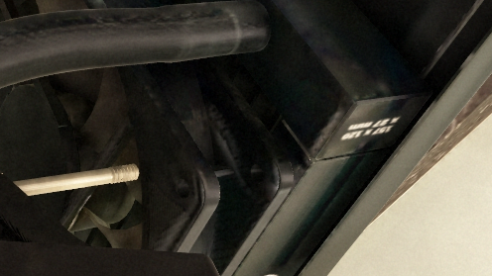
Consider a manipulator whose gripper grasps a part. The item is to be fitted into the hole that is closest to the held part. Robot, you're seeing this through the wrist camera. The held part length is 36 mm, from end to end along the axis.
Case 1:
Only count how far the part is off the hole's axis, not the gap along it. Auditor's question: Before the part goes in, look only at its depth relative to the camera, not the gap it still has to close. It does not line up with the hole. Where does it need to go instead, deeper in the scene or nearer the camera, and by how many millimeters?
Nearer the camera, 2.7 mm
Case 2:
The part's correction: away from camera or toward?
Toward the camera.
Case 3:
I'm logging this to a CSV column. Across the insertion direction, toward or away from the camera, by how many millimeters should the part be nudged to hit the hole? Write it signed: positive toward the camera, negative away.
2.7
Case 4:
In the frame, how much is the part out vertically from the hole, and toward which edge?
5.3 mm, toward the top edge
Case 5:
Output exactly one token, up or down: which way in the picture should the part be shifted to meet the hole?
down
